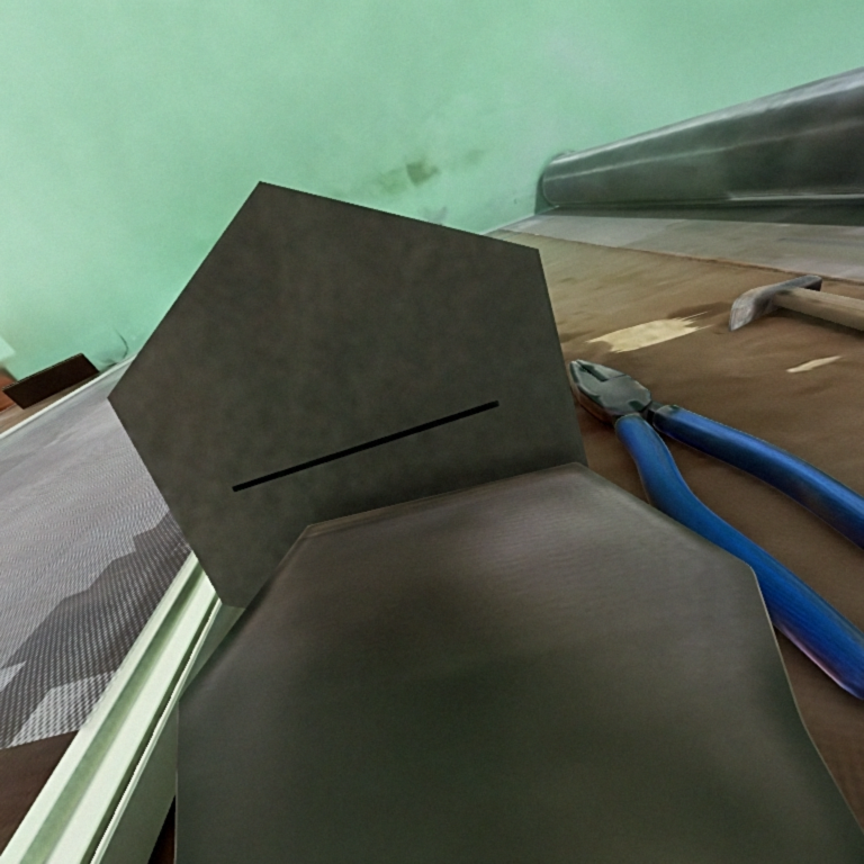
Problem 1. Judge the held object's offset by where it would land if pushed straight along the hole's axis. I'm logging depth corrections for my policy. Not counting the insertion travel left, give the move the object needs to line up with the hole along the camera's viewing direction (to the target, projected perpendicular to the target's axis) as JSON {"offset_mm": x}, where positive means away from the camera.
{"offset_mm": -10.9}
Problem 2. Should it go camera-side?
Yes.
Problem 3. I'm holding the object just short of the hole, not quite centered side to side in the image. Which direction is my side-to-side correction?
Leftward.
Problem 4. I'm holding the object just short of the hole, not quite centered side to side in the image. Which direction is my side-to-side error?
Rightward.
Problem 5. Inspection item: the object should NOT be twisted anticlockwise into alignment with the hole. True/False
False
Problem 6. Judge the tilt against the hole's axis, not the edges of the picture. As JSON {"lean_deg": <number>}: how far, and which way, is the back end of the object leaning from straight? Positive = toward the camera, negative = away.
{"lean_deg": 7.6}
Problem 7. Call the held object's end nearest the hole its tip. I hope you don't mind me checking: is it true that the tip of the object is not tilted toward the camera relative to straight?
Yes
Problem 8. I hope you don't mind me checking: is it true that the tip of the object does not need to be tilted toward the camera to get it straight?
No
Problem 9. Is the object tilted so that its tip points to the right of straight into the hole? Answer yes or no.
yes
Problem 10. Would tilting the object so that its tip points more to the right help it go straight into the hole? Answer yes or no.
no
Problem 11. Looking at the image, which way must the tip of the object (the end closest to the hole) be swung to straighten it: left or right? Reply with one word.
left
